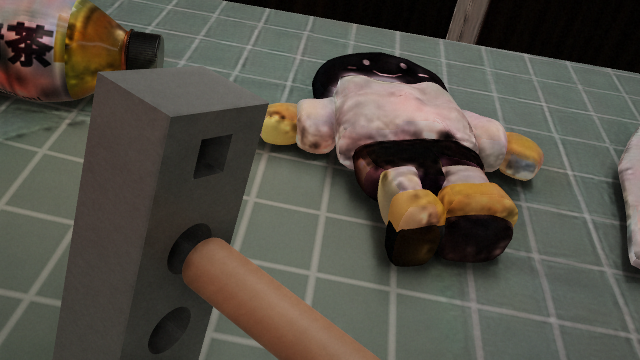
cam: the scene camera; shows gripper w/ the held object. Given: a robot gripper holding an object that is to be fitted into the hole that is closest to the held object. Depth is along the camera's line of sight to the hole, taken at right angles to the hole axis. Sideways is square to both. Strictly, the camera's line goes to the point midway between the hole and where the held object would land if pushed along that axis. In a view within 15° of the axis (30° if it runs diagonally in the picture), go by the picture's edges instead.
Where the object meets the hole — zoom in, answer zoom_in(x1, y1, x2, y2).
zoom_in(130, 110, 380, 360)
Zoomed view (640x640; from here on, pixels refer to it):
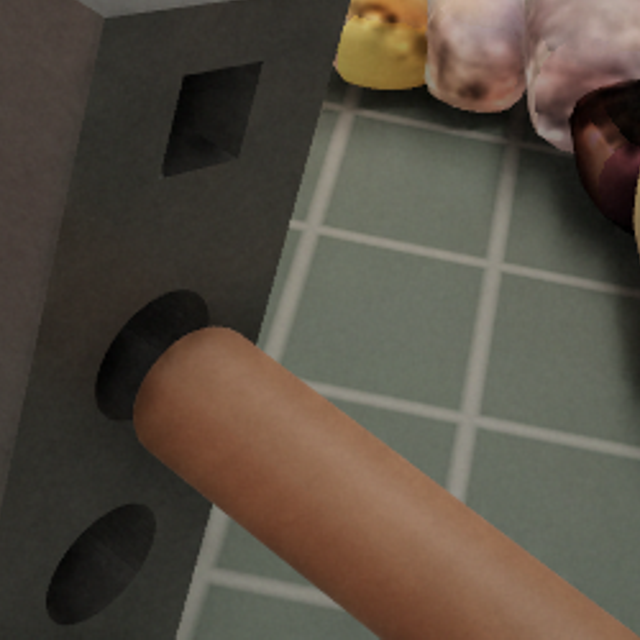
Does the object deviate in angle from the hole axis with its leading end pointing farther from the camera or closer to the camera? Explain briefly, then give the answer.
Leading end at (172, 374)
30 mm back along its center line: (379, 536)
If it were straight, that would be at (377, 524)
The difference has a component of 10.0 px farther from the camera
At about 3.82 px/mm, that's 10.0 / 3.82 = 2.6 mm
Its tail end leans asin(2.6 / 30) = 5° that way, so its leading end points closer to the camera
So: closer
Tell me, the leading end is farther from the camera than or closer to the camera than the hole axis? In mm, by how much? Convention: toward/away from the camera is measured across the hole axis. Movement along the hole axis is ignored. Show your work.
Leading end at (172, 374), hole at (153, 355)
Gap along the axis ≈ 2.3 mm
Pushed straight in, it lands at (157, 363)
Its miss has a component of 7.9 px farther from the camera
Scale that way ≈ 4.91 px/mm
Offset = 7.9 / 4.91 = 1.6 mm
So: 1.6 mm farther
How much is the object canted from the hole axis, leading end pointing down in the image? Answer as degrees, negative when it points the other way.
-2
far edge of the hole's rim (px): (185, 378)
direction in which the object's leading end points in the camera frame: [-0.78, -0.51, 0.37]
